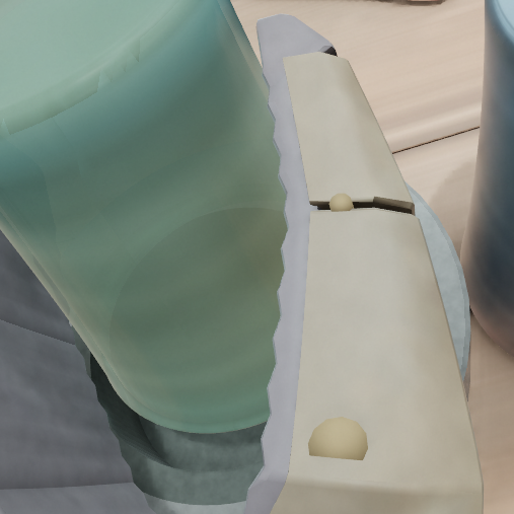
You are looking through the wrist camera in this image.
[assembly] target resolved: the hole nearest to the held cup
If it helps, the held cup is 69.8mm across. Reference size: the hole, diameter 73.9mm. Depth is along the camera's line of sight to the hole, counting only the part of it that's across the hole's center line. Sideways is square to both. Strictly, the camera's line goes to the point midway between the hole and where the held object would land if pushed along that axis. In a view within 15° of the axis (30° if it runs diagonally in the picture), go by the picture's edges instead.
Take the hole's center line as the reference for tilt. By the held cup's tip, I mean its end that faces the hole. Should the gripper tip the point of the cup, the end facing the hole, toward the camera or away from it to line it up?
Away from it

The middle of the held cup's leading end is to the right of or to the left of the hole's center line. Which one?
Right

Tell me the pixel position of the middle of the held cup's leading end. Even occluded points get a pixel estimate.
(228, 302)

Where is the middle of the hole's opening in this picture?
(217, 329)

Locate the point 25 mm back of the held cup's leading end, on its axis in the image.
(189, 241)

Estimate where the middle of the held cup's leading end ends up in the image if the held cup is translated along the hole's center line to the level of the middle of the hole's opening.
(237, 313)

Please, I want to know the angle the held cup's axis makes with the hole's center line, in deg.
8
